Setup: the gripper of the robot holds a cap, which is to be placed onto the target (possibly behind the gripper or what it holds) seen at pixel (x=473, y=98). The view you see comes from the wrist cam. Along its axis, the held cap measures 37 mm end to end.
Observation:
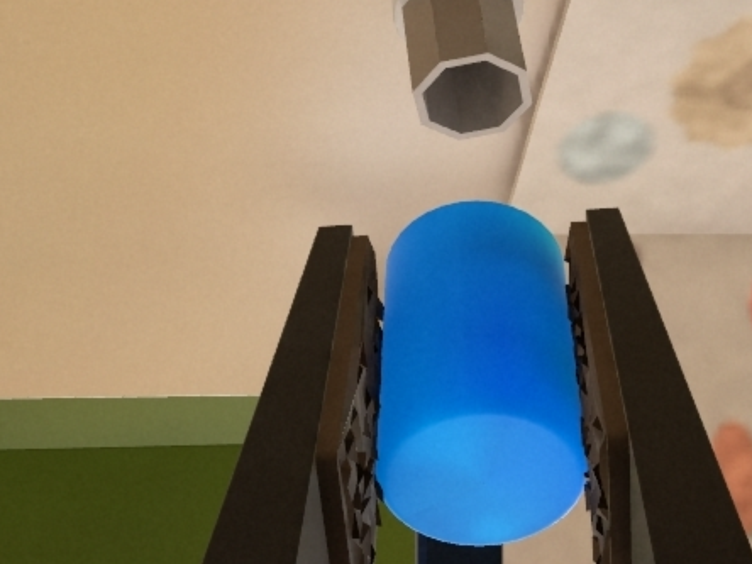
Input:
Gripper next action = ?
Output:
Tilt the cap's back end 4° to the right and 14° further from the camera, pivoting on its leading end. Move the cap 4 mm to the right and 3 mm further from the camera. Then guide it straight on.

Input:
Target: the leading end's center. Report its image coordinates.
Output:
(475, 270)

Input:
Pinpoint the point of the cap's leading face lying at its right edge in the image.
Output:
(563, 260)

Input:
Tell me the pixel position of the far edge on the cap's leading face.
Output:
(484, 336)

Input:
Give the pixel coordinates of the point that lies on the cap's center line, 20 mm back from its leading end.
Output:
(479, 374)

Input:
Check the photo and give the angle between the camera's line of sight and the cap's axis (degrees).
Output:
39

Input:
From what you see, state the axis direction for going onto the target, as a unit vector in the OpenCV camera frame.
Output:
[-0.14, -0.77, 0.63]

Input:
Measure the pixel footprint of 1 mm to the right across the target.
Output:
6.5

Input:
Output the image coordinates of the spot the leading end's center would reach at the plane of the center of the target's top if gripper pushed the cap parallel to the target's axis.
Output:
(447, 88)

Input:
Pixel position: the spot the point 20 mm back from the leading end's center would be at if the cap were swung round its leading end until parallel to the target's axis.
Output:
(494, 398)
